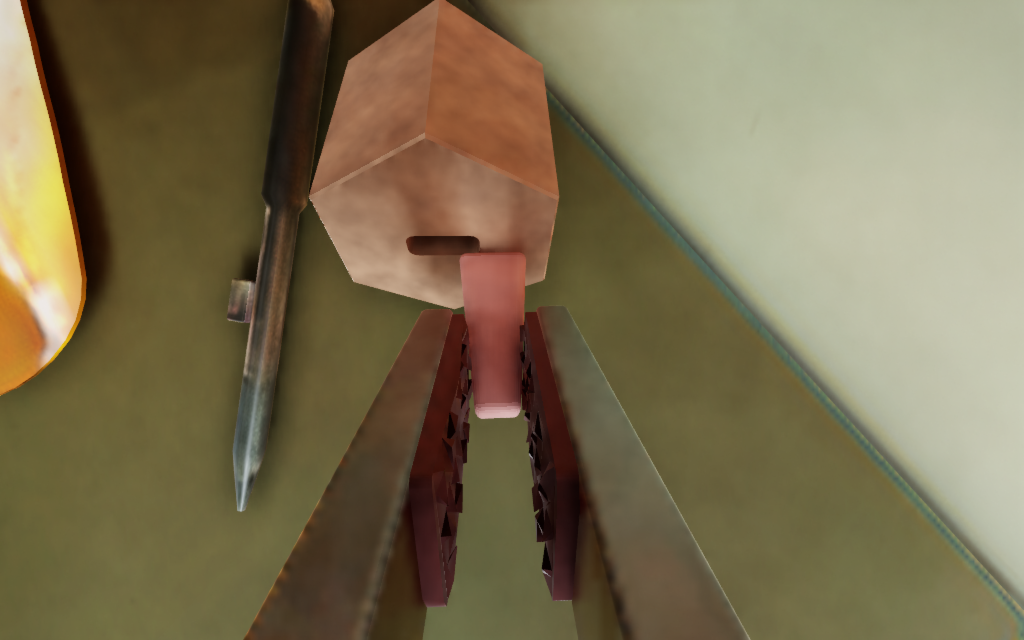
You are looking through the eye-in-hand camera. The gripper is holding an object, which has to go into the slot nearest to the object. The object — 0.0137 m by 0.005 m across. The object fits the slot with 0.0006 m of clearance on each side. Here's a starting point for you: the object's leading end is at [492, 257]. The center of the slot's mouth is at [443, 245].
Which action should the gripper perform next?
Move the object 10 mm left and 2 mm toward the camera. Then slide it straight in.

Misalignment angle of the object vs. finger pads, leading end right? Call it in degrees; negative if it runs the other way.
-1
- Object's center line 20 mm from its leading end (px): [495, 342]
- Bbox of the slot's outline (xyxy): [405, 235, 480, 255]
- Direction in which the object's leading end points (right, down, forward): [-0.05, -0.87, 0.49]
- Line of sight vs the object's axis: 52 degrees

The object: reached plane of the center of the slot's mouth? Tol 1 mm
Yes
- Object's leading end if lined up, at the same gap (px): [443, 248]
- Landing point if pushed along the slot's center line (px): [492, 254]
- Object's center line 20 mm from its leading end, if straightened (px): [493, 341]
